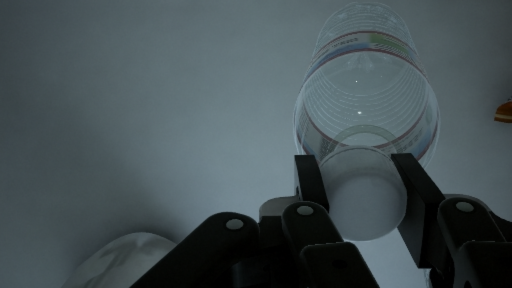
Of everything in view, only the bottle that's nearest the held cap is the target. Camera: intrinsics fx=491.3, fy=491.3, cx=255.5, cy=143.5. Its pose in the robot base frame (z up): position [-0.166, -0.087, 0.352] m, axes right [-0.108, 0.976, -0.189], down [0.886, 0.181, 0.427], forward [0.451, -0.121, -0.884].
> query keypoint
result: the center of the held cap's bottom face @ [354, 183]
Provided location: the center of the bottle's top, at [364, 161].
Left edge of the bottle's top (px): [325, 161]
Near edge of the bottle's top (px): [365, 125]
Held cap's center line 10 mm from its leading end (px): [360, 198]
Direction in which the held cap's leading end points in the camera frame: [0.01, -0.42, 0.91]
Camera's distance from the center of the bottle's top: 19.2 cm
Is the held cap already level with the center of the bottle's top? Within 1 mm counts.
No
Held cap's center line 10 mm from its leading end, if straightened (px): [354, 198]
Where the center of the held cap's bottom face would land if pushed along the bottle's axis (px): [355, 150]
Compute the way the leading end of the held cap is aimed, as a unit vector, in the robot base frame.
[0.04, -0.17, -0.98]
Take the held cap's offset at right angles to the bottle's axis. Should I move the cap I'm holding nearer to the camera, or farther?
I should move it farther.
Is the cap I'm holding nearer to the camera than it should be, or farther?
It's nearer than it should be.
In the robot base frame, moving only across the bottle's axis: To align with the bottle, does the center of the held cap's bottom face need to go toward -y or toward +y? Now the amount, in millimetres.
+y, 4.4 mm
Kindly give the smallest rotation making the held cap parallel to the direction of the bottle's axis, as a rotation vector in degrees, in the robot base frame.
[10, 2, 0]
